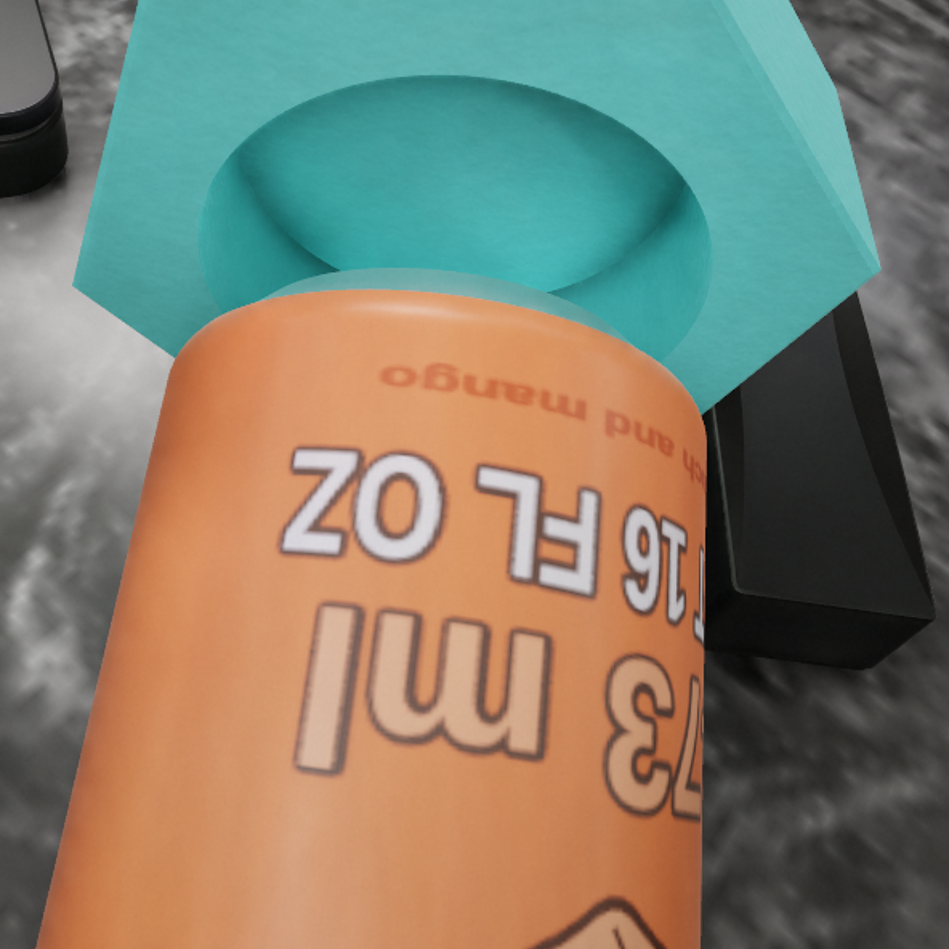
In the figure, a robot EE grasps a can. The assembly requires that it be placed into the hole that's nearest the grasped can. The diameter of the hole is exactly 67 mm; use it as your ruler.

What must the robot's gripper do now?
Tilt the can's back end 14 degrees nearer to the camera, pivoting on its leading end. Shift the can 4 mm nearer to the camera. Then guide it straight in.
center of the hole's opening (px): [449, 281]
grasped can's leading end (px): [440, 357]
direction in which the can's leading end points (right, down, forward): [0.13, -0.91, 0.39]
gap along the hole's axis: 10 mm
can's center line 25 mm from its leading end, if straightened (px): [425, 530]
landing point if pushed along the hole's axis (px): [445, 298]
